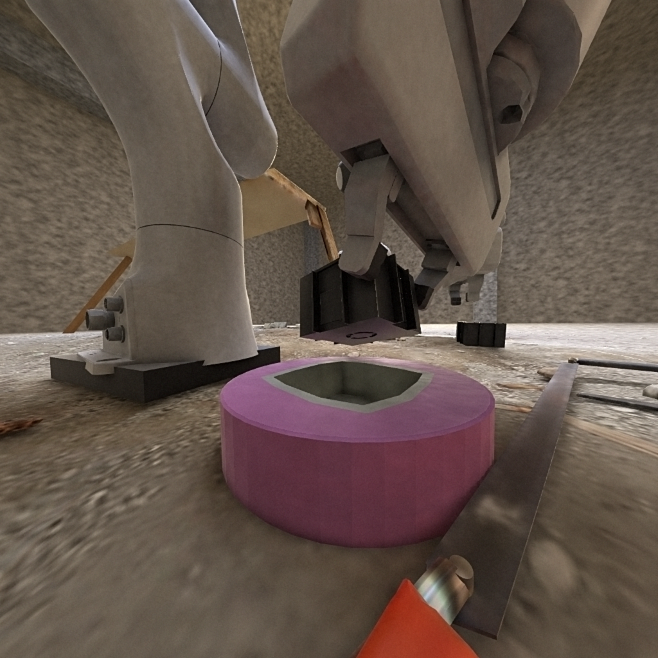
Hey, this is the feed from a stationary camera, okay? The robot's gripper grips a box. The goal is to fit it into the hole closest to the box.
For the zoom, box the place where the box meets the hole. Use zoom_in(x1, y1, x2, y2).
zoom_in(200, 180, 480, 460)
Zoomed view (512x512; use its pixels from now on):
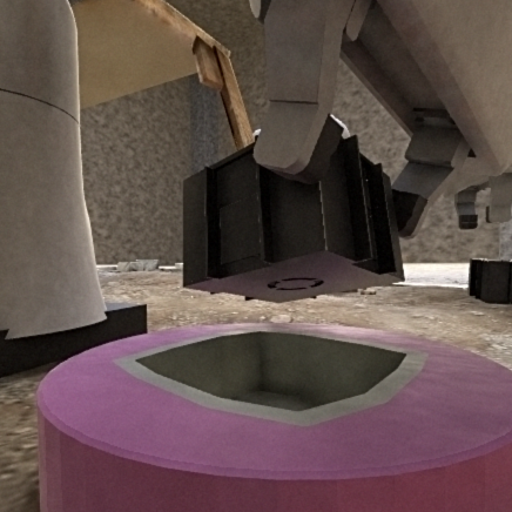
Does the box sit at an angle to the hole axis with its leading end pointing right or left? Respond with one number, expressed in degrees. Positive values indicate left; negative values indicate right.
-3
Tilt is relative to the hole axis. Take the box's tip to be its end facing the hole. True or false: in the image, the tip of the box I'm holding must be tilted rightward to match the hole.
False
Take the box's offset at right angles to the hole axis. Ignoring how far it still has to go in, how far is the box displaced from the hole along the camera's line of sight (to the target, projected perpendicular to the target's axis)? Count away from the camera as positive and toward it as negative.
+26.6 mm
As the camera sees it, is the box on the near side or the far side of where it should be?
the far side
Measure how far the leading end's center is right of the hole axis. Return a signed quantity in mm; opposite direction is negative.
8.6
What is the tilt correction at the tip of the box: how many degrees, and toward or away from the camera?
16° away from the camera
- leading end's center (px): (295, 284)
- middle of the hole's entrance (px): (272, 356)
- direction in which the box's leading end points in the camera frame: [0.04, 0.97, -0.24]
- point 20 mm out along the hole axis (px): (271, 297)
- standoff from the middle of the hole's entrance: 22.4 mm
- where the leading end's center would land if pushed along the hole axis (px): (295, 340)
